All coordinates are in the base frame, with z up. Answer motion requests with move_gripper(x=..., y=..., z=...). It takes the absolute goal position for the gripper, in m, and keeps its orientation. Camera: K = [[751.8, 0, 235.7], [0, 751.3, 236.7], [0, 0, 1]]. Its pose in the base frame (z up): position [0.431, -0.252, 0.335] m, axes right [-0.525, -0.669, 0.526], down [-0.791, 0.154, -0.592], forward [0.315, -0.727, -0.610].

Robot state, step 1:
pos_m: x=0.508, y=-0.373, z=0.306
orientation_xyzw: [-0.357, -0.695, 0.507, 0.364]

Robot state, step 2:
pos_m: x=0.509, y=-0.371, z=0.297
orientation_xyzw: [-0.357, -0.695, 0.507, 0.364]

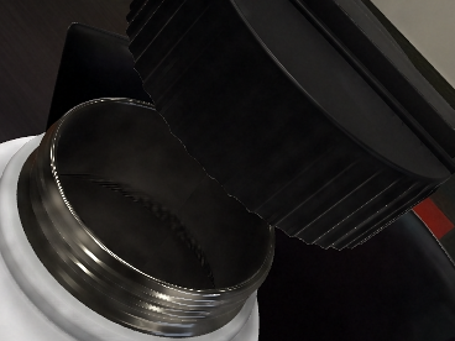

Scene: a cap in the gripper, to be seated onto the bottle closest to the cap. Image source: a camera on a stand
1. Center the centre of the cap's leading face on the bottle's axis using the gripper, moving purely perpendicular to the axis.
move_gripper(x=0.512, y=-0.365, z=0.297)
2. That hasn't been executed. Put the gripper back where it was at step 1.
move_gripper(x=0.508, y=-0.373, z=0.306)
